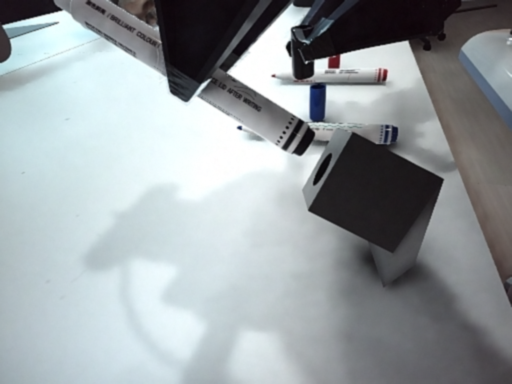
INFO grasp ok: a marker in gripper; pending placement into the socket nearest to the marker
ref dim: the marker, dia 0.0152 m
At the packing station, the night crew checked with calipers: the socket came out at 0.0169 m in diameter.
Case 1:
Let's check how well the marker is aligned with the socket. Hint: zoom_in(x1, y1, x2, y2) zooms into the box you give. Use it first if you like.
zoom_in(160, 0, 410, 250)
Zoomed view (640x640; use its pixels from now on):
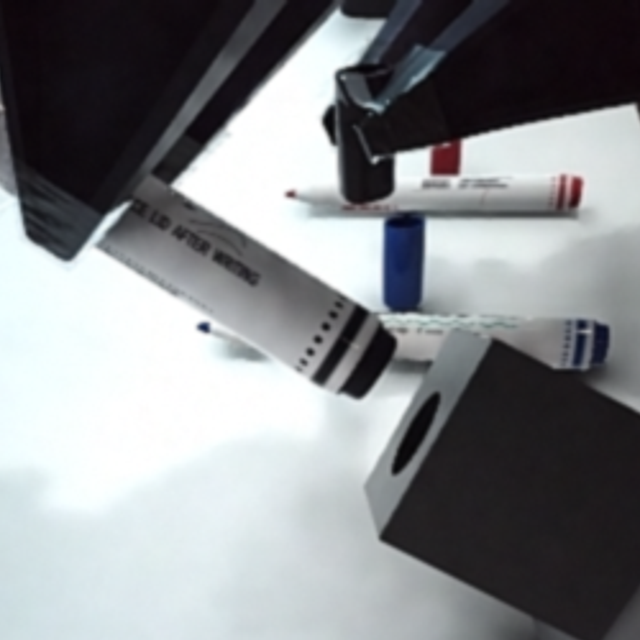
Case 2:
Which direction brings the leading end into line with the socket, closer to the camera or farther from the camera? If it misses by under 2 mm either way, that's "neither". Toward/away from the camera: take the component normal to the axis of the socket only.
farther
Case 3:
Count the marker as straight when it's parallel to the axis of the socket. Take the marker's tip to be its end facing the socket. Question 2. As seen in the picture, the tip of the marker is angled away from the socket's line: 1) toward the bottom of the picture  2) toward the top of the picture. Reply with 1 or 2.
1
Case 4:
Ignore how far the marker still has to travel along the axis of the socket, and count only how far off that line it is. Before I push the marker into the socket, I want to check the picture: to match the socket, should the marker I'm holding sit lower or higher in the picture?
lower
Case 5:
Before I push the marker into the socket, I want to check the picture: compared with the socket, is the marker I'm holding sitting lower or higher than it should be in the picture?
higher
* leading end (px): (379, 371)
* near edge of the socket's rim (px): (423, 439)
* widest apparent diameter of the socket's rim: 95 px
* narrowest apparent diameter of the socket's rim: 19 px
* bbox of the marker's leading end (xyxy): [359, 339, 400, 403]
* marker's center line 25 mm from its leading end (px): (254, 293)
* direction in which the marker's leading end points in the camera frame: [0.85, 0.52, 0.05]
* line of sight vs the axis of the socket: 78 degrees
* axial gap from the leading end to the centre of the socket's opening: 12 mm
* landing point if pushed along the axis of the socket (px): (440, 402)
